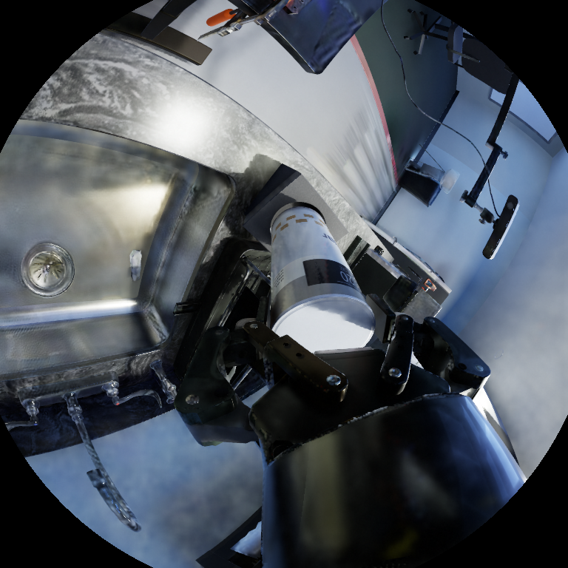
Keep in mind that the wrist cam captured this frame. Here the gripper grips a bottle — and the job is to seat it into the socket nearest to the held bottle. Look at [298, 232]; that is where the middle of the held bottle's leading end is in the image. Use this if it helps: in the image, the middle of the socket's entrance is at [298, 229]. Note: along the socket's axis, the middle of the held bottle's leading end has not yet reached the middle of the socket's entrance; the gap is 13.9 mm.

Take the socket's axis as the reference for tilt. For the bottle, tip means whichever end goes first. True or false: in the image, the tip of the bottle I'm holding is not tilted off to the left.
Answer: True
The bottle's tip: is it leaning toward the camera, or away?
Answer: toward
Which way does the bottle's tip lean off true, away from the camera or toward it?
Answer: Toward
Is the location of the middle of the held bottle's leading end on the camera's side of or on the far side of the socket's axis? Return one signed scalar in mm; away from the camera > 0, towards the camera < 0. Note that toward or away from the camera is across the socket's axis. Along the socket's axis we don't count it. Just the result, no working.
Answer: -0.5
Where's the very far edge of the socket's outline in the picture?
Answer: [306, 253]
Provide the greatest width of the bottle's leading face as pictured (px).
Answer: 55 px
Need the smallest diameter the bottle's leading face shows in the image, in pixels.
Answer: 49 px
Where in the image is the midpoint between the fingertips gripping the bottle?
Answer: [317, 303]
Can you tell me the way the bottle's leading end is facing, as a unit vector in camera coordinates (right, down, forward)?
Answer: [-0.04, -0.60, 0.80]
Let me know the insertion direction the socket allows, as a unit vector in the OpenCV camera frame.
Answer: [-0.05, -0.56, 0.83]
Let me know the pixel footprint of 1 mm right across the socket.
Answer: 0.7
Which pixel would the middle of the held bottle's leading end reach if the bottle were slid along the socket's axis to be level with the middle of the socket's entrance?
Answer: [297, 229]
